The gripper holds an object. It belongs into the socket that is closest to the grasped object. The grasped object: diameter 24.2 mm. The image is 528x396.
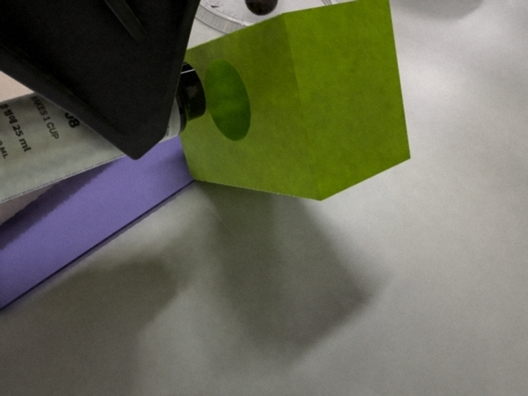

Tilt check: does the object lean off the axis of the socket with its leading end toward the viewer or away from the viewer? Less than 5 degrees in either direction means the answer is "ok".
ok

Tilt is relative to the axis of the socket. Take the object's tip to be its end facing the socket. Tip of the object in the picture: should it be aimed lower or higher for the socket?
lower
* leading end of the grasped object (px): (190, 89)
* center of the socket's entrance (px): (226, 101)
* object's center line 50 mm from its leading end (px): (30, 142)
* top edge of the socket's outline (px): (214, 59)
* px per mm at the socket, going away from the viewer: 1.5
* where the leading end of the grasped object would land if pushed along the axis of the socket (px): (220, 82)
